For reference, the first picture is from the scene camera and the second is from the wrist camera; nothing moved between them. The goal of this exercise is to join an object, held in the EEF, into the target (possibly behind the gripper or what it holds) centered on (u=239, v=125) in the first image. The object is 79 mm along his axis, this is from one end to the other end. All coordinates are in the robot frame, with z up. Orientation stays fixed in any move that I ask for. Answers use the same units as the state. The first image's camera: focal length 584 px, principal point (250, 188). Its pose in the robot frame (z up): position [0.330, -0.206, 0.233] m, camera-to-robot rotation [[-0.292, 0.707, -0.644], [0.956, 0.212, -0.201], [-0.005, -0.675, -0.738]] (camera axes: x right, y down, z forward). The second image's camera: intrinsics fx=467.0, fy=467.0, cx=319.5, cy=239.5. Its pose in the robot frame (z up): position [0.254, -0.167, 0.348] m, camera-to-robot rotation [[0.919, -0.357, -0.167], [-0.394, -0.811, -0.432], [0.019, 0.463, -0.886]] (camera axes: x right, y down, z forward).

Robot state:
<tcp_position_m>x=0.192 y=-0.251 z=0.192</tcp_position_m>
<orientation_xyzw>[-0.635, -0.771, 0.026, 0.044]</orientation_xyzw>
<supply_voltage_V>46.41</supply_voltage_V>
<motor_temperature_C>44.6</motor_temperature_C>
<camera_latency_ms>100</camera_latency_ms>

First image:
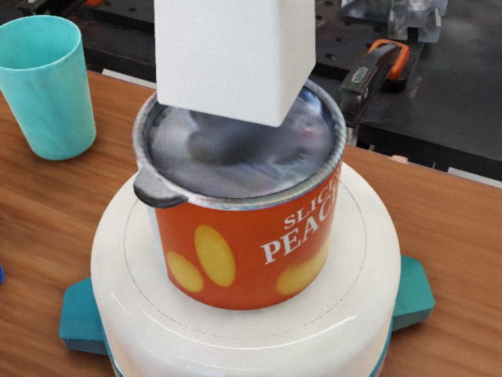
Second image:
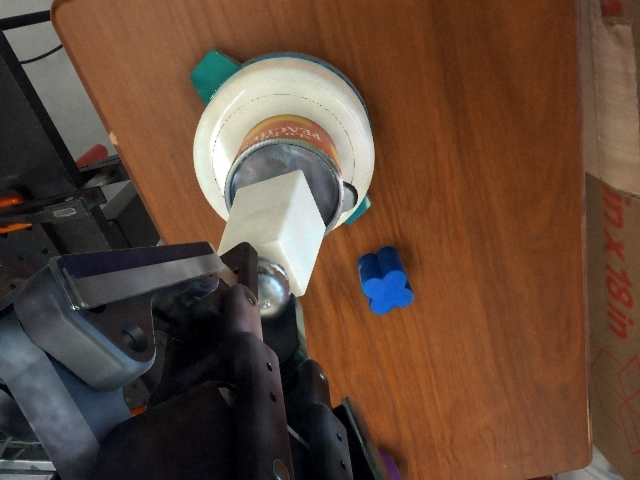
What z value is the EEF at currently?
0.192 m
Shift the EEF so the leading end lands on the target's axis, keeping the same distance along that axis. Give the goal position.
x=0.192 y=-0.251 z=0.192
